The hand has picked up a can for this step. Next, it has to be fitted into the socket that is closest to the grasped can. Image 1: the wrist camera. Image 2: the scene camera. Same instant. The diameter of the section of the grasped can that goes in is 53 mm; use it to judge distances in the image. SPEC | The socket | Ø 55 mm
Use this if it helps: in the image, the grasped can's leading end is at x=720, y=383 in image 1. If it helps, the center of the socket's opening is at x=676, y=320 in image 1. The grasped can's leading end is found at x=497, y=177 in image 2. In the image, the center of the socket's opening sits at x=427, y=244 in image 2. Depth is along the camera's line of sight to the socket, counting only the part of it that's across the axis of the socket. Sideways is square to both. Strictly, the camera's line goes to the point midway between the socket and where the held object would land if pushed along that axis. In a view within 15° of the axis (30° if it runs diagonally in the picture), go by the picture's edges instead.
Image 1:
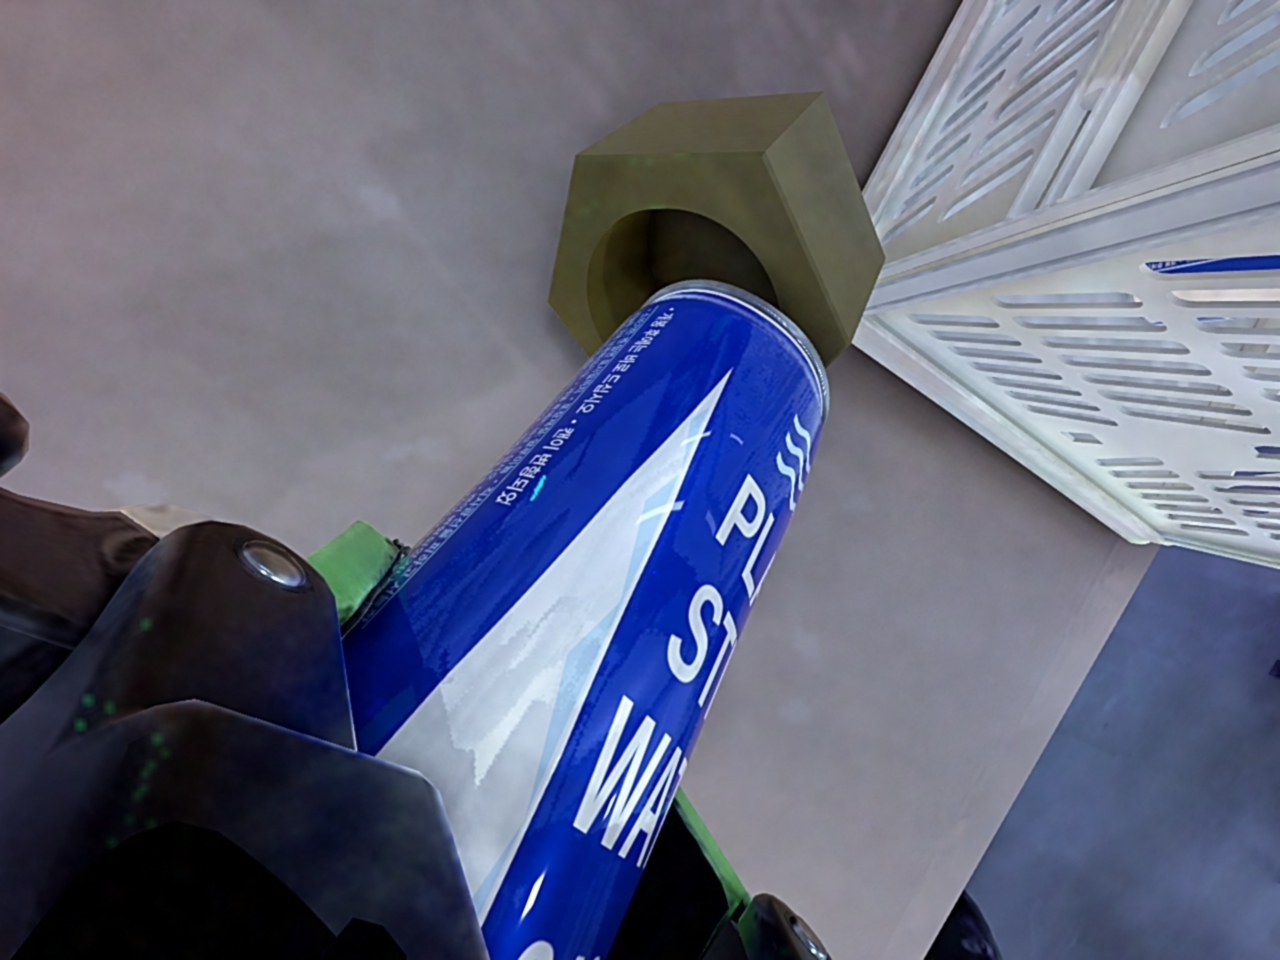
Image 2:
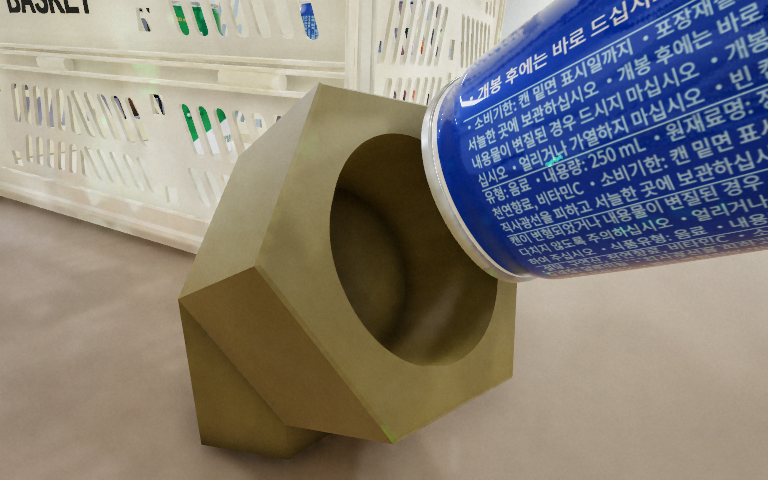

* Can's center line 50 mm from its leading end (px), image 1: x=614, y=543
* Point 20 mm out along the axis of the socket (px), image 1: x=641, y=364
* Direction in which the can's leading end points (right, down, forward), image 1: [0.48, -0.70, 0.54]
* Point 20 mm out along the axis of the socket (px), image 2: x=500, y=222
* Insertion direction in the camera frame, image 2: [-0.65, 0.23, 0.72]
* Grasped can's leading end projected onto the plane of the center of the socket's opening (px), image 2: x=452, y=195
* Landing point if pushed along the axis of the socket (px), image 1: x=740, y=351

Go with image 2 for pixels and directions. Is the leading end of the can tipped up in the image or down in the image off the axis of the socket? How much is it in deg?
Up, 1 degree

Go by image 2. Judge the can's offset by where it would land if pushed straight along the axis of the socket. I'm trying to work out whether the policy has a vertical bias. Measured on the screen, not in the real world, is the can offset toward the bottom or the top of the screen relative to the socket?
Top

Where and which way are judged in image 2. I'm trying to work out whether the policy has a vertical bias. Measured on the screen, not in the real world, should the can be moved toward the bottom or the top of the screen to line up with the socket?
Bottom

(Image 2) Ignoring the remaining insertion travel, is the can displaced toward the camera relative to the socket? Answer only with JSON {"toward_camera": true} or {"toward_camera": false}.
{"toward_camera": false}

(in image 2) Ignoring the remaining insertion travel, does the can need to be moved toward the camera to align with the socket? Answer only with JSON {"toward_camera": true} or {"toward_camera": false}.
{"toward_camera": true}

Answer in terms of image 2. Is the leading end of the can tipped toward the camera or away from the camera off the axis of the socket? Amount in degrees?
Away, 1 degree
